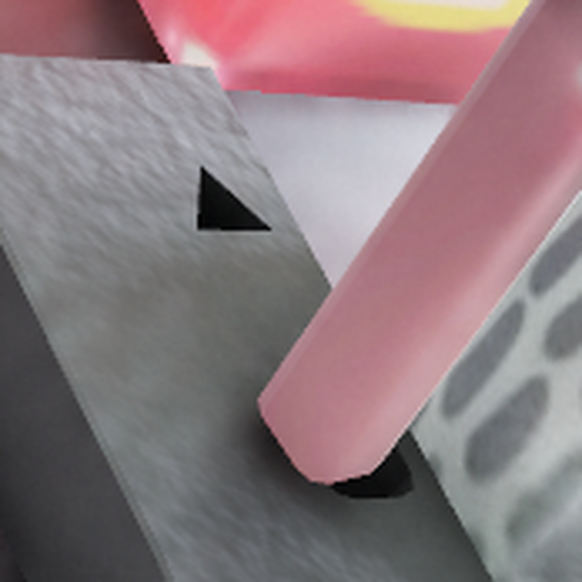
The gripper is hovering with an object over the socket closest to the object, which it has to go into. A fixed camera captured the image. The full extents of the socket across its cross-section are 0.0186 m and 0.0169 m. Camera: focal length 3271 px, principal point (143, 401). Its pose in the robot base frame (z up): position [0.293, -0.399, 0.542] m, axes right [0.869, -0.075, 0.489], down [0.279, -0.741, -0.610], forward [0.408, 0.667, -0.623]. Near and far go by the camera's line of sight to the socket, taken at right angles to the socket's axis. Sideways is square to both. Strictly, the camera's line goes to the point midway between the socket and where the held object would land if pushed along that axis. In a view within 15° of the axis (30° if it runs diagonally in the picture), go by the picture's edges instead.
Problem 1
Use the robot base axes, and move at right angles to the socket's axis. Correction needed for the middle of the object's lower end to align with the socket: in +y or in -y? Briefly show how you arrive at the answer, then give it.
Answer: Move right ≈ 4.4 mm, along [0.82, -0.58, 0.00]
Move away from the camera ≈ 5.6 mm, along [0.58, 0.82, 0.00]
y: 4.4 × -0.58 + 5.6 × 0.82 = 2.0 mm
So: +y
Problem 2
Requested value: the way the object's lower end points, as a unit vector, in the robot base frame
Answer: [0.11, 0.03, -0.99]
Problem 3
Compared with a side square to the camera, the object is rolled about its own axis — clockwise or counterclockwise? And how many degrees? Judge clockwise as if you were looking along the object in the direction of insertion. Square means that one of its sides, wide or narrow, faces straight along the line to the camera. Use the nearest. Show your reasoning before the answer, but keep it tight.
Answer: Across its lower end, its midline runs from (288, 385) to (350, 478)
Square to the camera, that would run from (270, 396) to (368, 466)
So it's rolled about 30° clockwise
So: clockwise, 30 degrees
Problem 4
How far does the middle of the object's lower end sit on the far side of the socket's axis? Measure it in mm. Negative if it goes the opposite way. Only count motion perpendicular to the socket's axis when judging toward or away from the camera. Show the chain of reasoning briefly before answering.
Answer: Lower end at (319, 431), socket at (350, 444)
Gap along the axis ≈ 2.3 mm
Pushed straight in, it lands at (310, 441)
Its miss has a component of 24.3 px towards the camera
Scale that way ≈ 4.34 px/mm
Offset = 24.3 / 4.34 = 5.6 mm
So: -5.6
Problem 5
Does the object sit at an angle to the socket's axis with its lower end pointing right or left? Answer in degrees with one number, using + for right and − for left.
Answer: 4
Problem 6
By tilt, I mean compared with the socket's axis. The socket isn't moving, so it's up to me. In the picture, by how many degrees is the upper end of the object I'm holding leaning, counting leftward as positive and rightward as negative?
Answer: 4°
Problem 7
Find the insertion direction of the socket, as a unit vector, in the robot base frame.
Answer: [0.00, 0.00, -1.00]
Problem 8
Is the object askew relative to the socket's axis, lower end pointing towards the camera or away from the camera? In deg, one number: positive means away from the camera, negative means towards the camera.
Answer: 5
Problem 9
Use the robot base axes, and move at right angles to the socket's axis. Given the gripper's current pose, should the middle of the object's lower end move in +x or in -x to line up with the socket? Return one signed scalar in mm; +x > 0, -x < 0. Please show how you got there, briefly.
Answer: Move right ≈ 4.4 mm, along [0.82, -0.58, 0.00]
Move away from the camera ≈ 5.6 mm, along [0.58, 0.82, 0.00]
x: 4.4 × 0.82 + 5.6 × 0.58 = 6.9 mm
So: 6.9
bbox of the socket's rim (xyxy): [287, 391, 412, 499]
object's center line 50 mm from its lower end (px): (489, 193)
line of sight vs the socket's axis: 53 degrees
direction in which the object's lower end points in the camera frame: [-0.40, 0.61, 0.68]
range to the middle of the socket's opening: 45.7 cm
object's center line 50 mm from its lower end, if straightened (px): (522, 195)
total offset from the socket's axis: 7.1 mm
